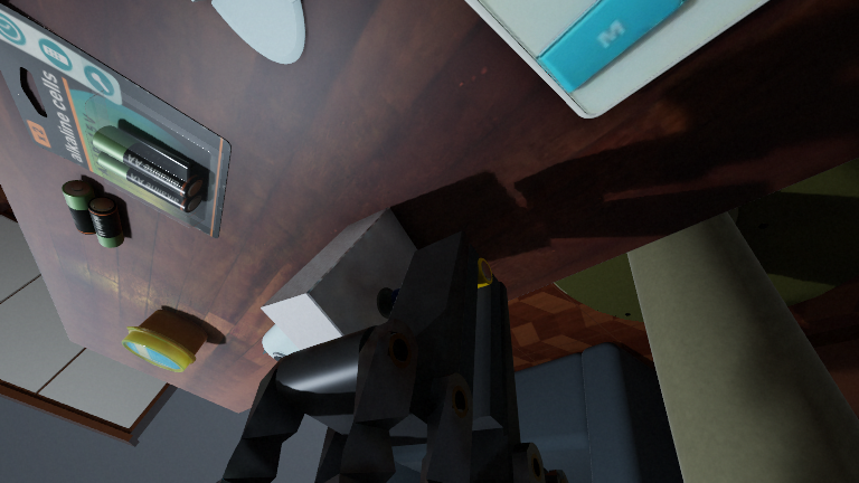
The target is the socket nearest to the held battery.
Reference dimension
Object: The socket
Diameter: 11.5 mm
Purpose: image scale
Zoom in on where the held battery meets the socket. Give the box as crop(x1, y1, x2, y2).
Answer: crop(320, 250, 440, 370)
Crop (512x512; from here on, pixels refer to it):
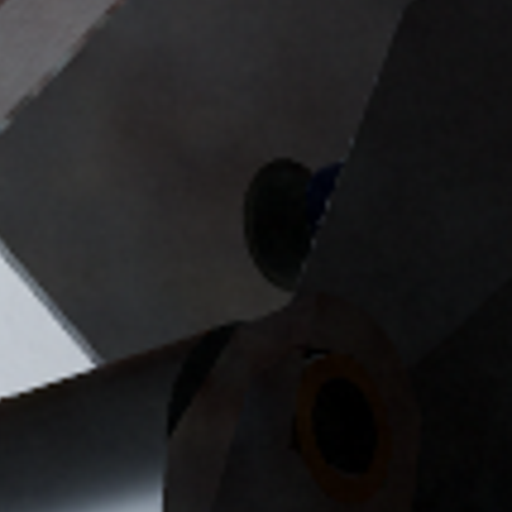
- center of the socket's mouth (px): (291, 225)
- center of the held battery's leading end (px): (326, 219)
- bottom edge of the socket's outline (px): (302, 279)
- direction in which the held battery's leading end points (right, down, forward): [-0.81, 0.35, 0.48]
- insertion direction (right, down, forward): [-0.79, 0.27, 0.55]
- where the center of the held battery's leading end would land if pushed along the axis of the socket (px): (277, 230)
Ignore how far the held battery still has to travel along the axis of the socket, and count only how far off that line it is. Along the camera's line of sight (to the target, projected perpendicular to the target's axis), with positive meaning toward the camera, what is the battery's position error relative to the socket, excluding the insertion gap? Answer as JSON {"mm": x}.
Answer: {"mm": 2.3}
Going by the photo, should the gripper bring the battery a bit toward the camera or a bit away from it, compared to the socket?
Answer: A bit away from the camera, 2.3 mm.
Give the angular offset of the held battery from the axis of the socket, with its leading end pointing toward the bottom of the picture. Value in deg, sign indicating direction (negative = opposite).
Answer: +5
